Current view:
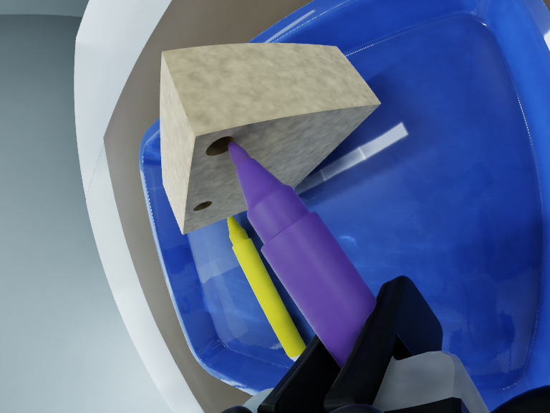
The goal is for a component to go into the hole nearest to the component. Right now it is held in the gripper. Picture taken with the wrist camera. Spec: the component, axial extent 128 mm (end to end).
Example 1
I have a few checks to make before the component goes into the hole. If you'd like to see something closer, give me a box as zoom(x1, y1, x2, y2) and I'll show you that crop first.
zoom(160, 90, 330, 260)
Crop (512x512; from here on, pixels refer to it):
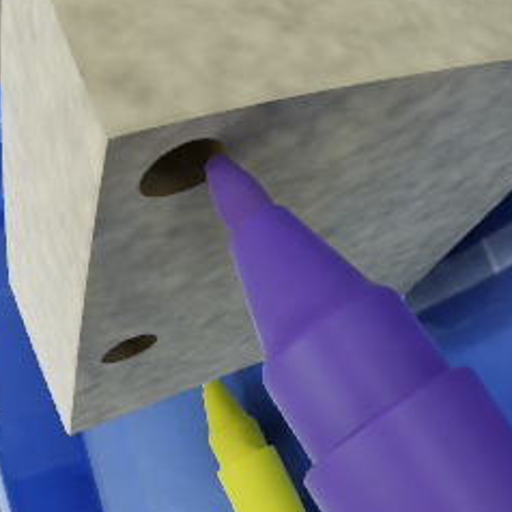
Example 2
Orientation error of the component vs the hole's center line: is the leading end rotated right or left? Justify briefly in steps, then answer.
Leading end at (212, 157)
30 mm back along its center line: (408, 449)
If it were straight, that would be at (368, 474)
The difference has a component of 45.9 px right
At about 13.0 px/mm, that's 45.9 / 13.0 = 3.5 mm
Its back end leans asin(3.5 / 30) = 7° that way, so its leading end points left
Final answer: left
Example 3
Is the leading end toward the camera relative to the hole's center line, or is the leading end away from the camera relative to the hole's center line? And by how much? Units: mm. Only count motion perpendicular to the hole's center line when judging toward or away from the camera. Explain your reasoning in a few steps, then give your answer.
Leading end at (212, 157), hole at (185, 168)
Gap along the axis ≈ 0.2 mm
Pushed straight in, it lands at (211, 155)
Its miss has a component of 0.9 px toward the camera
Scale that way ≈ 5.13 px/mm
Offset = 0.9 / 5.13 = 0.2 mm
Final answer: toward, 0.2 mm
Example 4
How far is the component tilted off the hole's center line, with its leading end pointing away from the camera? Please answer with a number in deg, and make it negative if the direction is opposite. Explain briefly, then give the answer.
If it were straight, the component would be seen about 63° from end-on
It's seen about 59° from end-on
Its back end leans 63 - 59 = 4° toward the camera, so its leading end points away from the camera
Final answer: 4
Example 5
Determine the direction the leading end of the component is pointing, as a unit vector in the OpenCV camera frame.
[-0.54, -0.80, 0.24]
